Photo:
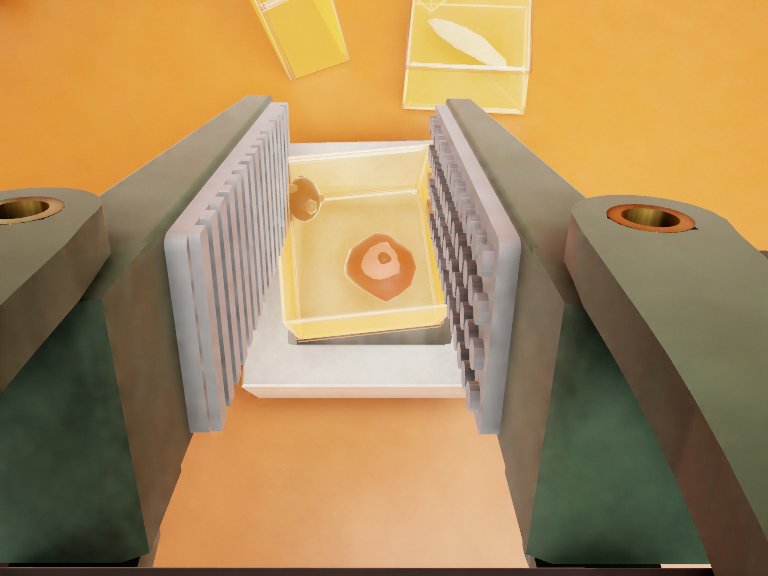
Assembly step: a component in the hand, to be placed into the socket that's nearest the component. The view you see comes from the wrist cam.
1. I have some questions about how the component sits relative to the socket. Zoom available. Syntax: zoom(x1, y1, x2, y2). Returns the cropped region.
zoom(210, 160, 580, 530)
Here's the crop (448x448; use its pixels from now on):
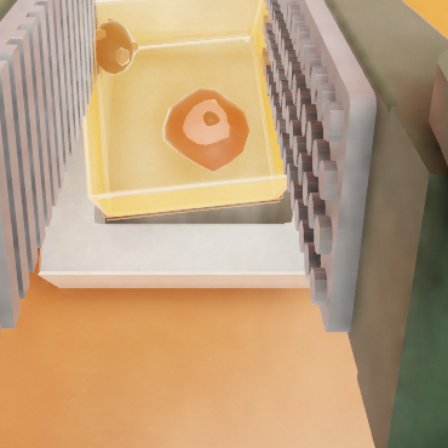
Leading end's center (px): [183, 122]
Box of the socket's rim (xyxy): [93, 28, 293, 224]
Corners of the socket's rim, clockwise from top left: [104, 32], [288, 28], [293, 223], [93, 224]
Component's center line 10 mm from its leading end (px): [182, 98]
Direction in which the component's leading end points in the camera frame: [-0.02, 0.33, 0.94]
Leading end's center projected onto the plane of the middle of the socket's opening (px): [184, 128]
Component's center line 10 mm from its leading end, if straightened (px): [177, 100]

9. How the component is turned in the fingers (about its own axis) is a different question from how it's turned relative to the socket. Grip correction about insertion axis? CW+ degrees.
+7°

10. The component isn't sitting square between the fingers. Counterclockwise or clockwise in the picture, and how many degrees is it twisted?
Counterclockwise, 7°

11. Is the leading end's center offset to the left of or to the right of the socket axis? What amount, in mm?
Left, 2 mm

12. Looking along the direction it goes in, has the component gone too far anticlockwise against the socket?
Yes

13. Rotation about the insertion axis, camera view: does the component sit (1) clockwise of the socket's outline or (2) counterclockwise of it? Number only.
2

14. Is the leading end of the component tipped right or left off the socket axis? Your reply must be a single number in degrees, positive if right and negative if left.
-4

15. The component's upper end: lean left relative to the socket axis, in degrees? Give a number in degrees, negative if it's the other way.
-4
